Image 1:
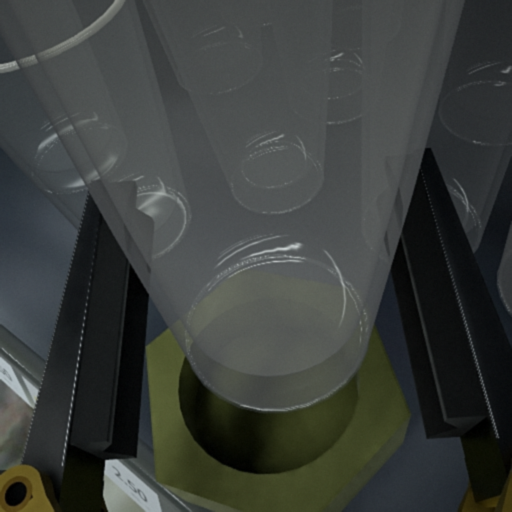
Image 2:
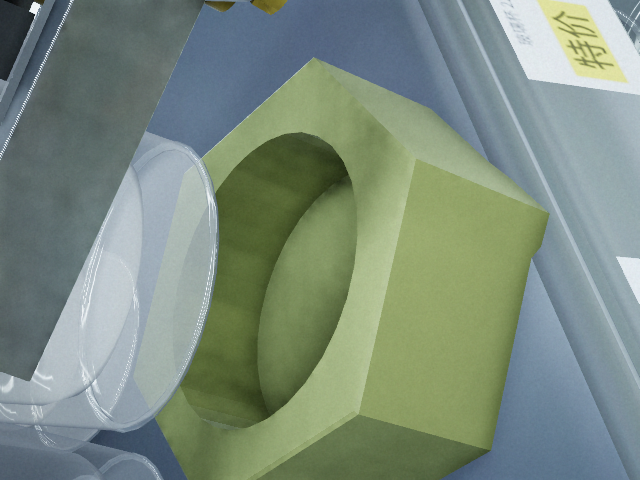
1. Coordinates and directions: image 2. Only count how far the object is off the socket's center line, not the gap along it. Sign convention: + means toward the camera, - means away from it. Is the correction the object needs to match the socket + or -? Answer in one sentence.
The correction is +.

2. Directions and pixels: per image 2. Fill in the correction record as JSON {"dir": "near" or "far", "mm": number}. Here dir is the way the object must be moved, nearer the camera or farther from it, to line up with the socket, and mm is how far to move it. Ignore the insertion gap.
{"dir": "near", "mm": 6.8}

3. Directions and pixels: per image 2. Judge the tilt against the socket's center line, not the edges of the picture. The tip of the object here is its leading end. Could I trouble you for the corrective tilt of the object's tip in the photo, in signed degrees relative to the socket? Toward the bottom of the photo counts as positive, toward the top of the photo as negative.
+4°

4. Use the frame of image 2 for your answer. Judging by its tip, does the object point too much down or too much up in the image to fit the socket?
up

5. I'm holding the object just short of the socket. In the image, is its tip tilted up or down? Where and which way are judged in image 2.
Up

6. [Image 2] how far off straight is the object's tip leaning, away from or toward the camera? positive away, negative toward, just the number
-4°

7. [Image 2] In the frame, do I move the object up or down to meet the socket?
up

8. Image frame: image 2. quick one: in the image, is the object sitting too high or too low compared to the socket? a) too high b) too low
b
